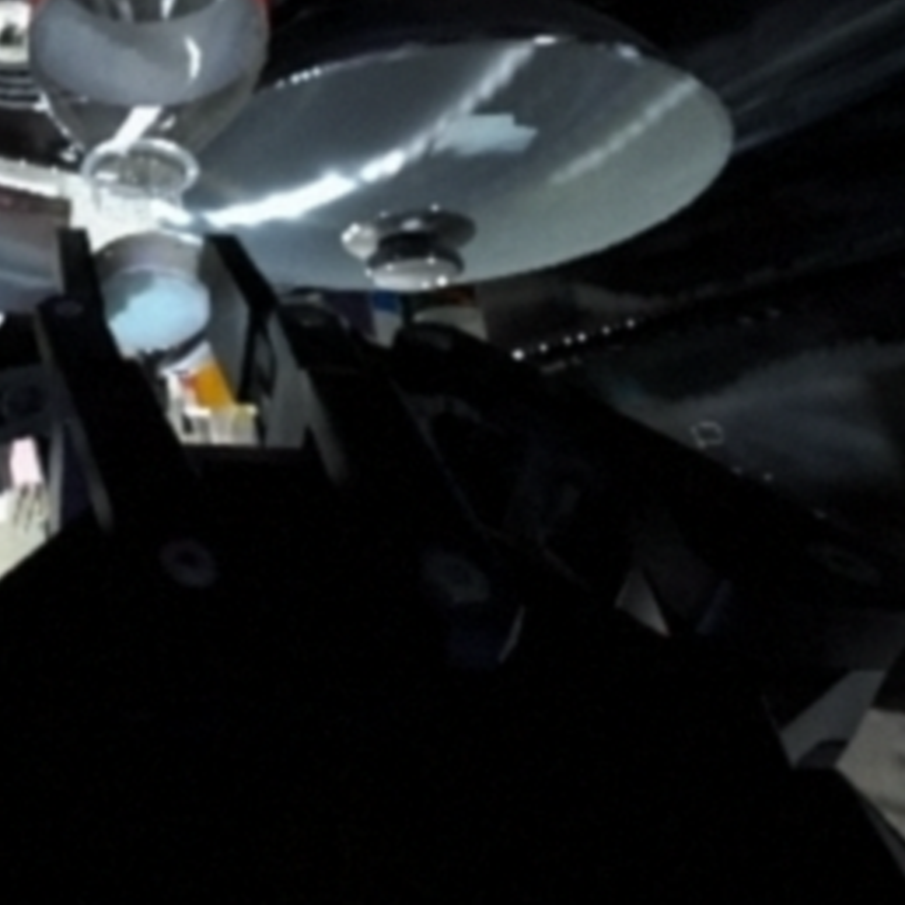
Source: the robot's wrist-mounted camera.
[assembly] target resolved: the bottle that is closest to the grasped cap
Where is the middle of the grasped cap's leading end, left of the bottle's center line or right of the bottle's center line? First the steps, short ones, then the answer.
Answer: Leading end at [143, 275], bottle at [136, 207]
Gap along the axis ≈ 18.7 mm
Pushed straight on, it lands at [143, 203]
Its miss has a component of 7.1 px right
Scale that way ≈ 4.17 px/mm
Offset = 7.1 / 4.17 = 1.7 mm
Answer: Right

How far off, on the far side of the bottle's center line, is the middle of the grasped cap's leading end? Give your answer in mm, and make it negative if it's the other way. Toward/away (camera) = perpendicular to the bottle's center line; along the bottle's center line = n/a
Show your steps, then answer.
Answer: Leading end at [143, 275], bottle at [136, 207]
Gap along the axis ≈ 18.7 mm
Pushed straight on, it lands at [143, 203]
Its miss has a component of 4.7 px towards the camera
Scale that way ≈ 1.9 px/mm
Offset = 4.7 / 1.9 = 2.5 mm
Answer: -2.5

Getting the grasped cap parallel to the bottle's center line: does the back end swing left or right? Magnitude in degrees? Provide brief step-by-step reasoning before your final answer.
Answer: Leading end at [143, 275]
10 mm back along its center line: [149, 308]
If it were straight, that would be at [142, 317]
The difference has a component of 6.3 px right
At about 4.63 px/mm, that's 6.3 / 4.63 = 1.4 mm
Its back end leans asin(1.4 / 10) = 8° that way, so its leading end points left
Answer: 8° left

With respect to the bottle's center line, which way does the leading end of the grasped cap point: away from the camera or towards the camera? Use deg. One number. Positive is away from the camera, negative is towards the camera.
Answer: 21

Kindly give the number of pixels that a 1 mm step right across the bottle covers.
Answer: 4.1

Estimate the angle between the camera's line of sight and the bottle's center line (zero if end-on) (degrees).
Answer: 63
